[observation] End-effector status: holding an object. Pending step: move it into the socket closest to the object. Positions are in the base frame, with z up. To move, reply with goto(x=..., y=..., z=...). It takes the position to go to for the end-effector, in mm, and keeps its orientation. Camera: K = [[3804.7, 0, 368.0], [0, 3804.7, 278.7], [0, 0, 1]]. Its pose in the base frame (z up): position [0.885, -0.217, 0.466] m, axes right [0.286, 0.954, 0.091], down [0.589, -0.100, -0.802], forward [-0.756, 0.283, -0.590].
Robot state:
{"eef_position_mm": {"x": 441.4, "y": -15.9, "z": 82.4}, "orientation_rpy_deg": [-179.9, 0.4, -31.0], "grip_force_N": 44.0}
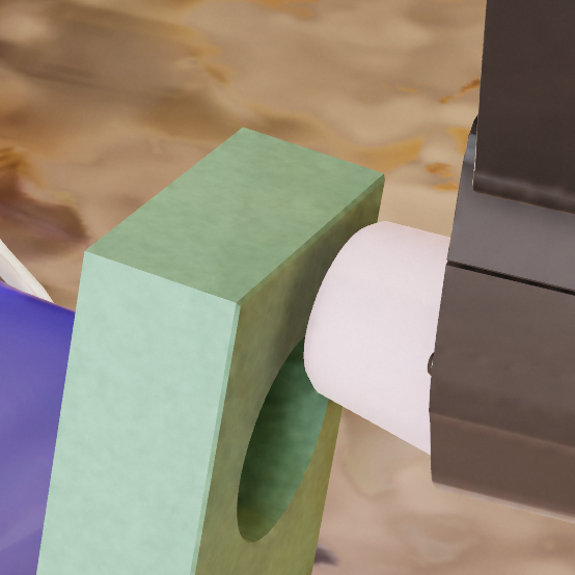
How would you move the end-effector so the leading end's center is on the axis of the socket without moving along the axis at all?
goto(x=446.6, y=-20.4, z=57.1)
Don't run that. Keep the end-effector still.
goto(x=441.4, y=-15.9, z=82.4)
